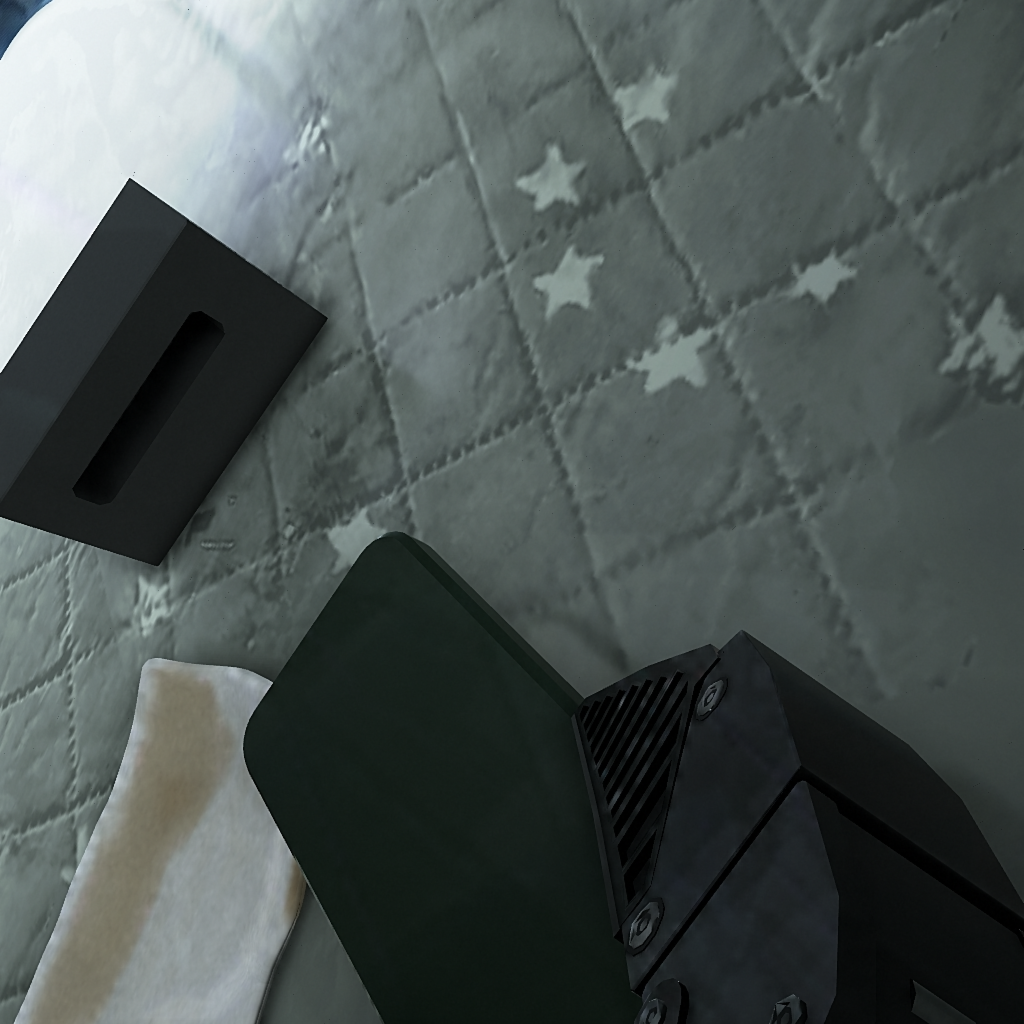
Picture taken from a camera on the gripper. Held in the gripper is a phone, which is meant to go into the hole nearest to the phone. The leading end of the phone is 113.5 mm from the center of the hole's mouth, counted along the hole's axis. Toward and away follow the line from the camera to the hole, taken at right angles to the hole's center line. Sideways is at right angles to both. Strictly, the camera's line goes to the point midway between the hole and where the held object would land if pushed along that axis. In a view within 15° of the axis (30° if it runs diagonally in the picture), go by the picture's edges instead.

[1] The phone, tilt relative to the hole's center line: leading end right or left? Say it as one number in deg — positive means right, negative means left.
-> 3

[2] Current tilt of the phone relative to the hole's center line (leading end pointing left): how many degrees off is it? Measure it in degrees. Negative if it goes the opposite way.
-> -3
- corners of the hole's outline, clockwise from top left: (194, 306), (229, 328), (107, 508), (68, 494)
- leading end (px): (320, 634)

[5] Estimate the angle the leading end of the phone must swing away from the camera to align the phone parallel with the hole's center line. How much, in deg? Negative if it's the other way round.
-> -7
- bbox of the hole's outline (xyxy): [68, 306, 229, 508]
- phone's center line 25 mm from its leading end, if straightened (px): (376, 698)
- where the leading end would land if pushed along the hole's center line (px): (138, 426)

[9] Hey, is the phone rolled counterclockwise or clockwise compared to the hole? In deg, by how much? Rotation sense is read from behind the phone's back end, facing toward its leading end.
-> 1 degree counterclockwise

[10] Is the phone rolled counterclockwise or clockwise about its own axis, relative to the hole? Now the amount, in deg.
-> 1 degree counterclockwise
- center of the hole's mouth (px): (149, 410)
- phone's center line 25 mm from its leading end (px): (366, 696)

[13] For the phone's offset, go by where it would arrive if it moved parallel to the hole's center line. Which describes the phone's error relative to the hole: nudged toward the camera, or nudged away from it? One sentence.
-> It's nudged away from the camera.
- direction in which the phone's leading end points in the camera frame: [-0.55, -0.45, 0.70]
